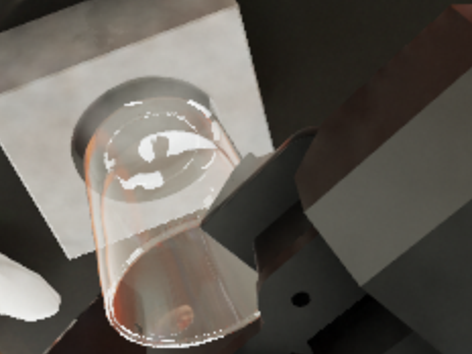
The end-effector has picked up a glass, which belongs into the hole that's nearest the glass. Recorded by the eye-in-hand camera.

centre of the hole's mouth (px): (147, 143)
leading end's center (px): (151, 149)
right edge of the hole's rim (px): (221, 117)
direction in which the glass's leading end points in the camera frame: [-0.31, -0.67, 0.67]
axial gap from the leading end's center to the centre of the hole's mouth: 4.2 mm
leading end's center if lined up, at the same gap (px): (150, 151)
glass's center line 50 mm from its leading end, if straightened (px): (190, 257)
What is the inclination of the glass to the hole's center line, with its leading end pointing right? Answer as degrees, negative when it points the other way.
-1
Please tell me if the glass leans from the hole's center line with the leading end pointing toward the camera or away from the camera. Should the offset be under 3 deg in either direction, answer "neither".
toward
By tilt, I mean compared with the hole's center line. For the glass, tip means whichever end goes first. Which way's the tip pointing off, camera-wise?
Toward the camera.
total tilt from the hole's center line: 5 deg
